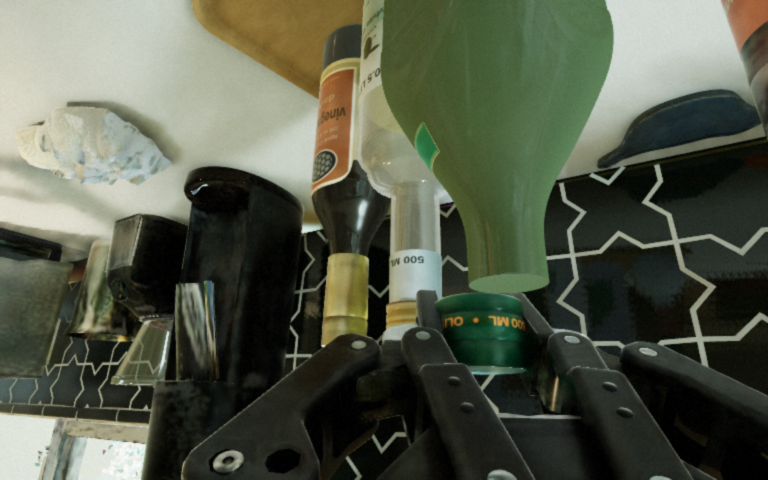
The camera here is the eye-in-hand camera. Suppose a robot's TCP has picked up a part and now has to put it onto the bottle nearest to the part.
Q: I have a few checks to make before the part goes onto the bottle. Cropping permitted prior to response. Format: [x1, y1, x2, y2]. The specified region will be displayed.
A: [410, 220, 620, 430]
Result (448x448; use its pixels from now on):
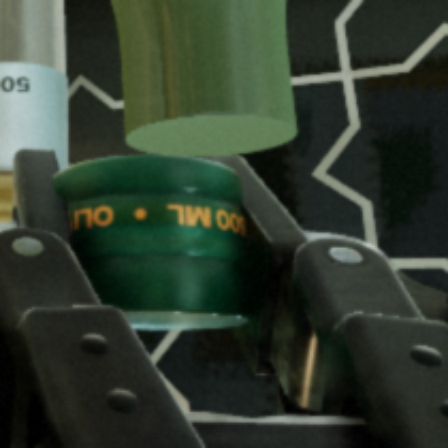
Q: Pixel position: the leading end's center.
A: (143, 177)
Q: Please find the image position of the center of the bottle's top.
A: (209, 137)
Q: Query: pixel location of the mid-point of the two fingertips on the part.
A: (122, 199)
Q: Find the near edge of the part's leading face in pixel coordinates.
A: (138, 152)
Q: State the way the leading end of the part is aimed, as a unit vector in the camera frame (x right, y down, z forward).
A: [0.03, -0.93, 0.37]
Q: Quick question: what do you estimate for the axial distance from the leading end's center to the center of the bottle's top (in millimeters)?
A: 3.1 mm
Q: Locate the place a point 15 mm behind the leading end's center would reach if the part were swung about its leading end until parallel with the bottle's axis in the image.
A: (148, 269)
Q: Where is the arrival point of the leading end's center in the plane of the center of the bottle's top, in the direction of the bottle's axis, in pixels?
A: (142, 158)
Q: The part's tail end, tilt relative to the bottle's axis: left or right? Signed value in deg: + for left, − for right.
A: 0.3
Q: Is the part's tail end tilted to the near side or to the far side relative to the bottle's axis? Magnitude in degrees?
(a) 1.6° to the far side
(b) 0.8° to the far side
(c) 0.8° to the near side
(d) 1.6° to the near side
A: d
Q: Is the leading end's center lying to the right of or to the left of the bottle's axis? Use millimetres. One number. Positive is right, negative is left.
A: -10.6
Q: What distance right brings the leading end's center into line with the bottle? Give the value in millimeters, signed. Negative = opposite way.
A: 10.6
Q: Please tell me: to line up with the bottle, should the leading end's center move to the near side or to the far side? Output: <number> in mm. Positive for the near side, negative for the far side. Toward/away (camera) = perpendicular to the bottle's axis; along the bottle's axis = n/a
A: 12.5
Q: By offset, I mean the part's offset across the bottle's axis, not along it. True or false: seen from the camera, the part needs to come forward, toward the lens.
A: True
